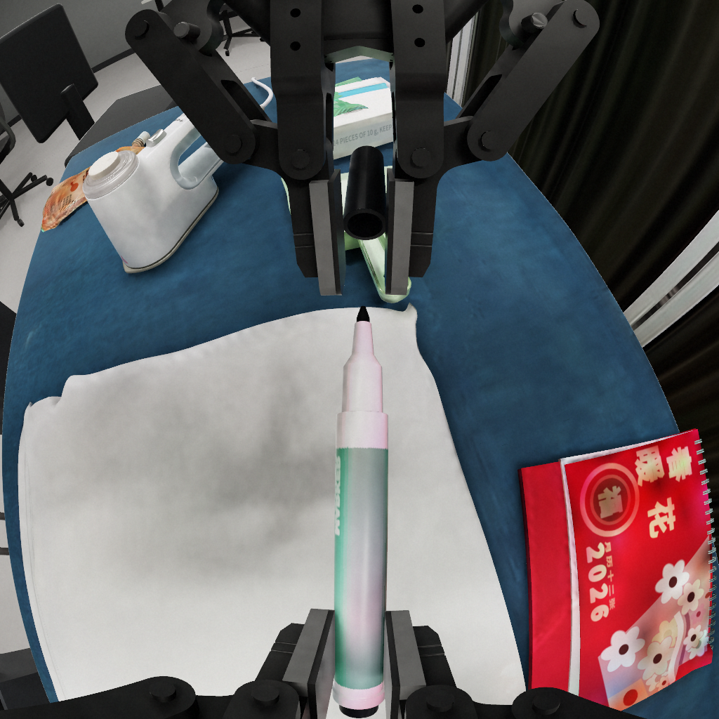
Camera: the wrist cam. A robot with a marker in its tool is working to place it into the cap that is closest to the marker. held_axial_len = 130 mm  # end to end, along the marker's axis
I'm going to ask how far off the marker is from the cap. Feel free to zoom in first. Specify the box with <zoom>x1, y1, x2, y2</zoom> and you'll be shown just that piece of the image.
<zoom>240, 140, 490, 390</zoom>
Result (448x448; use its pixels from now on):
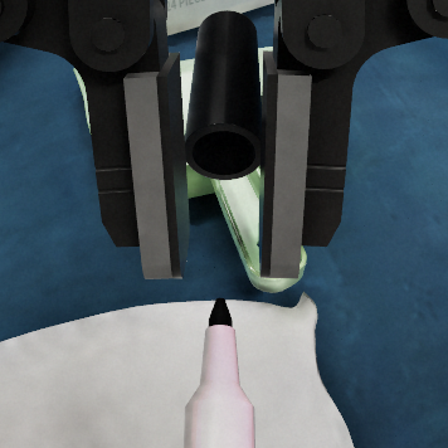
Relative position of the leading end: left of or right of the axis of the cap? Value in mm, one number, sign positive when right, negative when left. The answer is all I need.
0.2
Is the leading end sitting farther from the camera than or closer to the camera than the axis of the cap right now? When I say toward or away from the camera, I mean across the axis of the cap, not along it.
Farther
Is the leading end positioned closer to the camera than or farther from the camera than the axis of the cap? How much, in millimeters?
Farther, 5.2 mm
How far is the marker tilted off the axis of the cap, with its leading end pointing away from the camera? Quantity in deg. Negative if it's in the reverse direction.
-7
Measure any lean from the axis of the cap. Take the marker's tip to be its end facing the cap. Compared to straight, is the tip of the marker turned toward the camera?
Yes
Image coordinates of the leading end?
(220, 299)
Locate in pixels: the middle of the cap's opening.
(223, 153)
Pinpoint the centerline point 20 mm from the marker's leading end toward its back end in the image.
(219, 409)
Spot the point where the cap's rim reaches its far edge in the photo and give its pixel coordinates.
(223, 175)
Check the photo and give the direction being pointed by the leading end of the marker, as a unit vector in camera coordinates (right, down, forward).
[0.01, -0.95, 0.30]
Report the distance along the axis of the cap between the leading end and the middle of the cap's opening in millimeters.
31.1 mm
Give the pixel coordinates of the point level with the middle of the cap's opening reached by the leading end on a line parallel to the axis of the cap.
(224, 171)
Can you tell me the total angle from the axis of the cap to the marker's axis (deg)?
7°
